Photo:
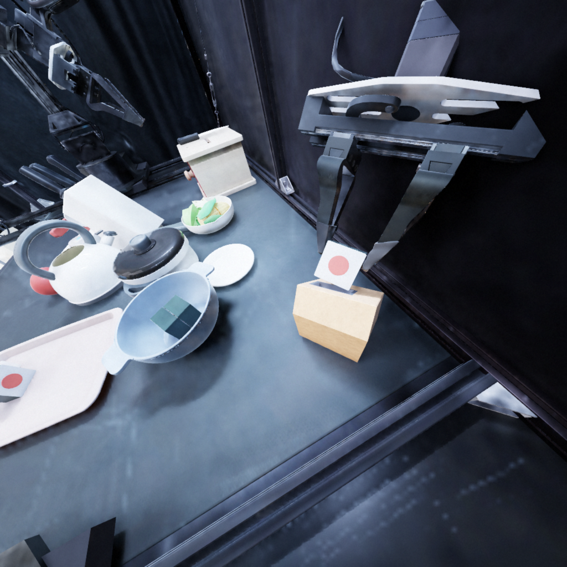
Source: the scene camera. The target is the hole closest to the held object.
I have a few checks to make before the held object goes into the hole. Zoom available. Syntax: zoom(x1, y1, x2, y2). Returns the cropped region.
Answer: zoom(290, 220, 390, 320)
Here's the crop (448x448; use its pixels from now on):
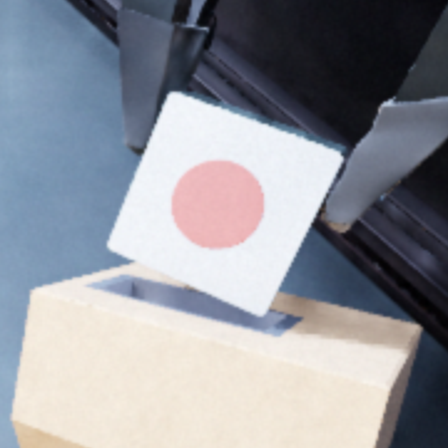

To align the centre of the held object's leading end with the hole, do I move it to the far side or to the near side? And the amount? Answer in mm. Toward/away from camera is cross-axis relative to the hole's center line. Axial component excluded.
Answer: Can't tell exactly from this view: somewhere between 6.0 mm to the near side and 6.0 mm to the far side. I'd look again from closer, or from another side.

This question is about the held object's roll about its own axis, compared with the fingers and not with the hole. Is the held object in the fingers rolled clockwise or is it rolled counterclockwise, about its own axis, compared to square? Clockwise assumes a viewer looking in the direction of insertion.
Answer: Counterclockwise

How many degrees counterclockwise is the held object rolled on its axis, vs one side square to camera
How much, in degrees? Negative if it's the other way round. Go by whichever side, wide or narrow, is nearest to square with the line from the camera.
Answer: -6

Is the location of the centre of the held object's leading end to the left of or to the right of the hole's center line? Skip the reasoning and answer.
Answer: Left

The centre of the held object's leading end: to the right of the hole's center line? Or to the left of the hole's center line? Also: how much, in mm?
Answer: 1.5 mm left

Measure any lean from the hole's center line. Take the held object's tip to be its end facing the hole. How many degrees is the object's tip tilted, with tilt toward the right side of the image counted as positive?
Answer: -12°

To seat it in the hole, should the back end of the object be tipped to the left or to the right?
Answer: left

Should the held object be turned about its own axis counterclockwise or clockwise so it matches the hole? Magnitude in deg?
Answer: 8 deg clockwise

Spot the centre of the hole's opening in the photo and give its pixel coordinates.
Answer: (192, 301)

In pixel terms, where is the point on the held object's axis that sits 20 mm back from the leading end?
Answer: (228, 189)

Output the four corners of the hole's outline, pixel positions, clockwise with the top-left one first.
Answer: (97, 288), (135, 277), (288, 315), (263, 331)

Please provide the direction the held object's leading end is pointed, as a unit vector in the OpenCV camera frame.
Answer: [-0.30, 0.88, 0.36]

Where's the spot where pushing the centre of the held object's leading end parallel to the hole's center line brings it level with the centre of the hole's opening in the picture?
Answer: (186, 300)
